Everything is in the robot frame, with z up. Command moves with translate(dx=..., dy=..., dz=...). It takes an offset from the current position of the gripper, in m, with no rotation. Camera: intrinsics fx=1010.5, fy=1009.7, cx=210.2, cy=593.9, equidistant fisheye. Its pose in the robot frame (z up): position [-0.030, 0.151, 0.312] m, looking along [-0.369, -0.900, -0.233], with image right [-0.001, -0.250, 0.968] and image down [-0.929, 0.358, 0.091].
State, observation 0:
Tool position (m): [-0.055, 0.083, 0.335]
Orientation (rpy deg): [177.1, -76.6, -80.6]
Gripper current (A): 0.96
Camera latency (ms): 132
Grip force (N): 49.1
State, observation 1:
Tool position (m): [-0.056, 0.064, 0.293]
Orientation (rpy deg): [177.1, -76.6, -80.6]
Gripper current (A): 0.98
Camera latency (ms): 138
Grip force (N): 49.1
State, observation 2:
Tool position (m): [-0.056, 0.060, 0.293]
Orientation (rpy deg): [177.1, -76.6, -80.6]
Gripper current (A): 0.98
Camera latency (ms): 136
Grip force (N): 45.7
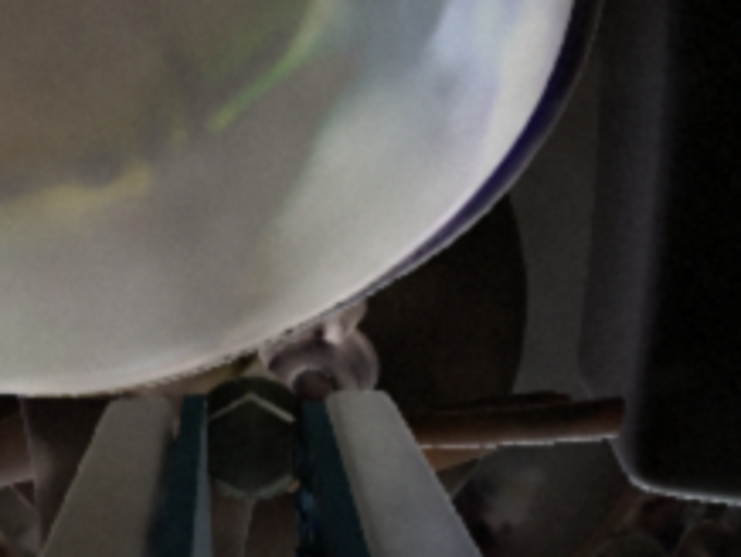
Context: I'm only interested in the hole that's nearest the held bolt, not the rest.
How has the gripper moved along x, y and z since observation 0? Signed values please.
[-0.001, -0.023, -0.042]
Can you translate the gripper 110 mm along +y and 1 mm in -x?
translate(dx=-0.001, dy=0.110, dz=0.000)
